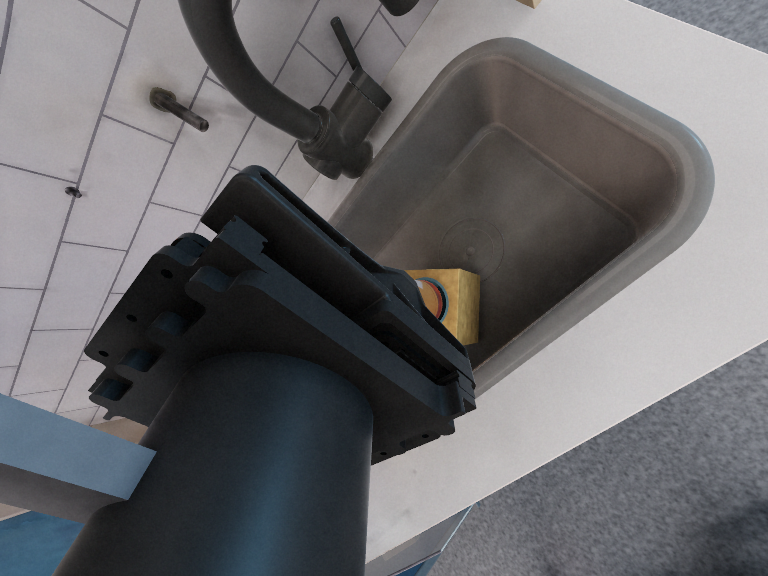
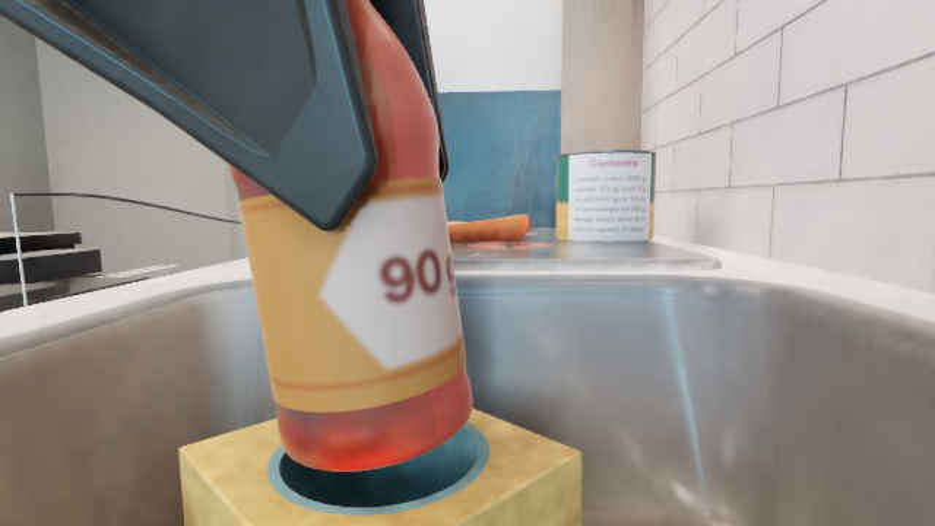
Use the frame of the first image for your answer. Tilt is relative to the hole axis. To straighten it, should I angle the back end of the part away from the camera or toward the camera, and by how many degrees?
Away from the camera, 5 degrees
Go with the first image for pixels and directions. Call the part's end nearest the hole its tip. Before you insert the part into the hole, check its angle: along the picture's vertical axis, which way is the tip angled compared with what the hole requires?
Up
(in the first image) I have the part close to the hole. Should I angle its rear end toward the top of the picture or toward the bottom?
Top
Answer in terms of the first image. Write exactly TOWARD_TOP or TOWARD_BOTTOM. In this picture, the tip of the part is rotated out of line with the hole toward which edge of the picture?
TOWARD_TOP
